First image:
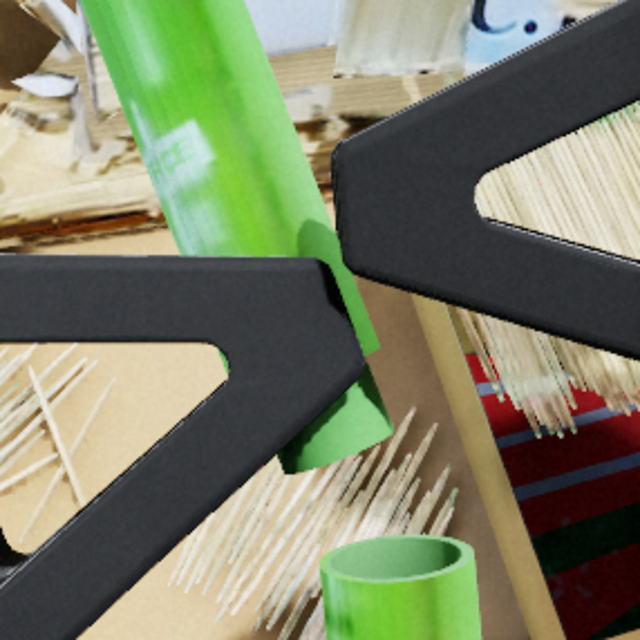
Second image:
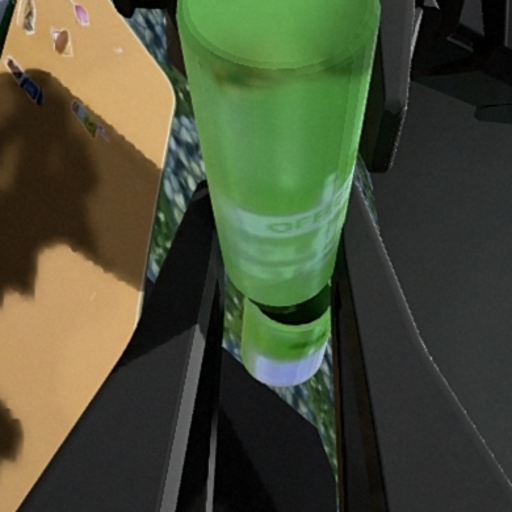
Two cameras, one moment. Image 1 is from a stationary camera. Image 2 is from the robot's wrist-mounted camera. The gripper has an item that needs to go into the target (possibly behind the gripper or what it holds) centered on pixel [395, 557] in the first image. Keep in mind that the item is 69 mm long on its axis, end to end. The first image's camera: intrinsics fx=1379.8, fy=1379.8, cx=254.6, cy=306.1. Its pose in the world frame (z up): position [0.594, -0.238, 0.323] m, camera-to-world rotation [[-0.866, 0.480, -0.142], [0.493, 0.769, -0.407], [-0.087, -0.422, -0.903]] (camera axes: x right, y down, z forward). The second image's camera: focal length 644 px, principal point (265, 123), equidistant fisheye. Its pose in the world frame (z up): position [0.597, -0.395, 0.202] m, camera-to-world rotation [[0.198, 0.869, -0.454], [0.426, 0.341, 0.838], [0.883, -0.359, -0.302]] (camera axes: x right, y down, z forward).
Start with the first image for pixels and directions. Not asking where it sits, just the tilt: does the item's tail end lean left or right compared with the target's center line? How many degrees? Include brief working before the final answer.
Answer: Leading end at (339, 451)
50 mm back along its center line: (191, 75)
If it were straight, that would be at (298, 44)
The difference has a component of 111.8 px left
At about 8.2 px/mm, that's 111.8 / 8.2 = 13.6 mm
Its tail end leans asin(13.6 / 50) = 16° that way, so its leading end points right
Final answer: 16° left
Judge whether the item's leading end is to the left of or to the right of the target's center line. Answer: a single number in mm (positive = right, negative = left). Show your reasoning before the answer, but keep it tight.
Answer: Leading end at (339, 451), target at (395, 557)
Gap along the axis ≈ 13.0 mm
Pushed straight in, it lands at (349, 552)
Its miss has a component of 45.5 px left
Scale that way ≈ 8.11 px/mm
Offset = 45.5 / 8.11 = 5.6 mm
Final answer: -5.6
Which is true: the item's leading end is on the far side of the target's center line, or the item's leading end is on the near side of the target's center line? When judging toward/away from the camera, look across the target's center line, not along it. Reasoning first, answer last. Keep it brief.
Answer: The first image: leading end at (339, 451), target at (395, 557)
The second image: leading end at (280, 275), target at (292, 292)
Let g be the gap along the axis, d the offset away from the first image's camera, and s the offset to the right in the first image
s ≈ -5.6 mm
In the first image it looks 13.4 mm out along the axis: 0.95 g + 0.3 d + 0.01 s = 13.4
In the second image it looks -2.7 mm across the axis (right is positive): -0.99 d - 0.14 s = -2.7
Solving: g = 13.1 mm, d = 3.5 mm
Final answer: Far side
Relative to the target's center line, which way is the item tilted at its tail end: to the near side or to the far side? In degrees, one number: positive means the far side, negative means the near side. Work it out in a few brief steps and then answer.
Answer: If it were straight, the item would be seen about 77° from end-on
It's seen about 83° from end-on
Its tail end leans 83 - 77 = 6° to the far side, so its leading end points to the near side
Final answer: 6
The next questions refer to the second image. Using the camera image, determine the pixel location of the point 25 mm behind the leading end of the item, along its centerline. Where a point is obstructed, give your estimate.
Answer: (280, 213)
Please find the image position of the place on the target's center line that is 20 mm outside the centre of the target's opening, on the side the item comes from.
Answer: (303, 227)
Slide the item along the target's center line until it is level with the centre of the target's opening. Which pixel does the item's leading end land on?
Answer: (274, 314)
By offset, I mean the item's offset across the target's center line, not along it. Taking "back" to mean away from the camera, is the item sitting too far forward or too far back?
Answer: too far forward
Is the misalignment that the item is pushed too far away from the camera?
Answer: No
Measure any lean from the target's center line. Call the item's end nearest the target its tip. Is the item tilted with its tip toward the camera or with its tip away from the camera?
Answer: It's tilted 16° with its tip away from the camera.
